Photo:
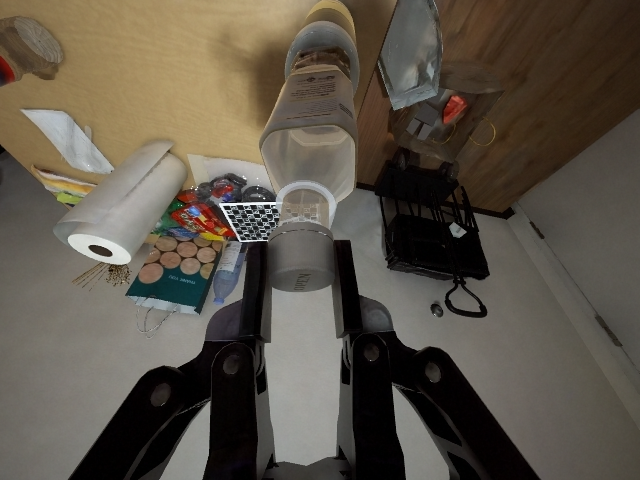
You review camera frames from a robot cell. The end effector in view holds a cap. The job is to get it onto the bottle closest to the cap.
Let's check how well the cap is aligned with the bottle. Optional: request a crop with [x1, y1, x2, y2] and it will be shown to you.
[240, 210, 350, 320]
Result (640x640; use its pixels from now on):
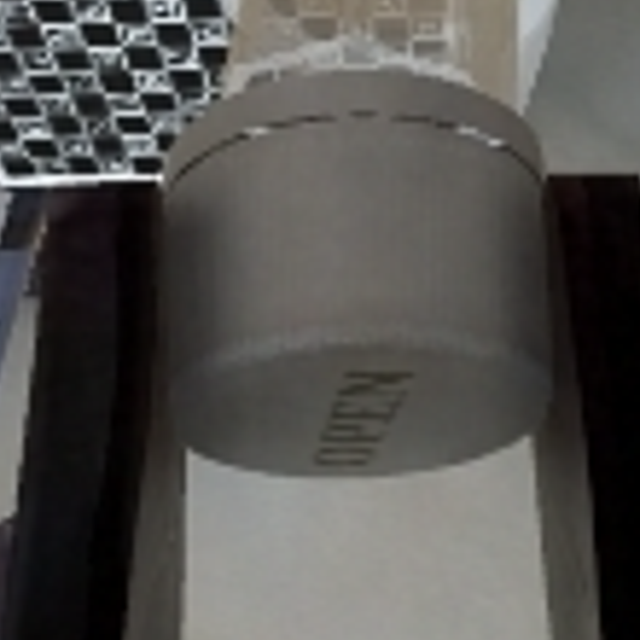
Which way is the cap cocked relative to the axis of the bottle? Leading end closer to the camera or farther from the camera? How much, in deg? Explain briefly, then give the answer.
If it were straight, the cap would be seen about 54° from end-on
It's seen about 59° from end-on
Its rear end leans 59 - 54 = 5° farther from the camera, so its leading end points closer to the camera
Answer: 5 deg closer
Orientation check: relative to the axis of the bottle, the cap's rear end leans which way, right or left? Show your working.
Leading end at (356, 177)
20 mm back along its center line: (360, 407)
If it were straight, that would be at (327, 396)
The difference has a component of 34.1 px right
At about 13.54 px/mm, that's 34.1 / 13.54 = 2.5 mm
Its rear end leans asin(2.5 / 20) = 7° that way, so its leading end points left
Answer: Right
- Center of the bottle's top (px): (362, 141)
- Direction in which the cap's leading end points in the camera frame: [-0.06, -0.86, 0.51]
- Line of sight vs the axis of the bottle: 52 deg
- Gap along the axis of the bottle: 3.7 mm
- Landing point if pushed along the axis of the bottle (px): (360, 143)
